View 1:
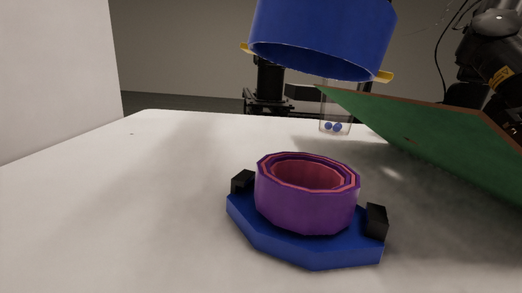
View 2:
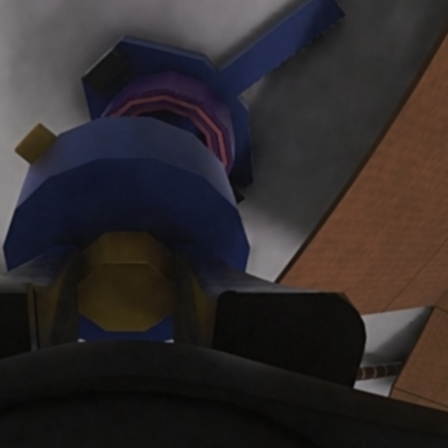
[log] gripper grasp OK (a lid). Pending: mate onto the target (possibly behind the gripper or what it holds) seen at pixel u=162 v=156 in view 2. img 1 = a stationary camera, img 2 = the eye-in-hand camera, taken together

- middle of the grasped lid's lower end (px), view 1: (308, 64)
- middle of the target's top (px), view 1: (307, 168)
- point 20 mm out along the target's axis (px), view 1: (312, 137)
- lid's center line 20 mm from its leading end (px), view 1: (320, 27)
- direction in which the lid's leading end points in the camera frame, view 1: [-0.26, 0.94, 0.22]
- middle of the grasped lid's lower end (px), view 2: (126, 215)
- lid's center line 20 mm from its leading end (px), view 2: (126, 253)
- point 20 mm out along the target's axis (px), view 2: (155, 178)
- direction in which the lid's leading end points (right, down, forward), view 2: [0.03, -0.59, 0.81]
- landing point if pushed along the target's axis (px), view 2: (154, 136)
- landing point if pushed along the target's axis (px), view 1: (294, 163)
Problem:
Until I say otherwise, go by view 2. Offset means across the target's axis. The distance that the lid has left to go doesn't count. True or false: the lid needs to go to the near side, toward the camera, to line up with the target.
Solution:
False
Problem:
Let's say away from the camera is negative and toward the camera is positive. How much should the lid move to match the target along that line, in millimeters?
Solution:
-8.0 mm
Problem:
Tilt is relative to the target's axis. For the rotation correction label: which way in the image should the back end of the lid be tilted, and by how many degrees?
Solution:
Left, 11.0°
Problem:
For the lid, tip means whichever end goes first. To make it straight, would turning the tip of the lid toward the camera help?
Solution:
Yes
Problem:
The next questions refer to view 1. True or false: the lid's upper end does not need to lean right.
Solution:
true
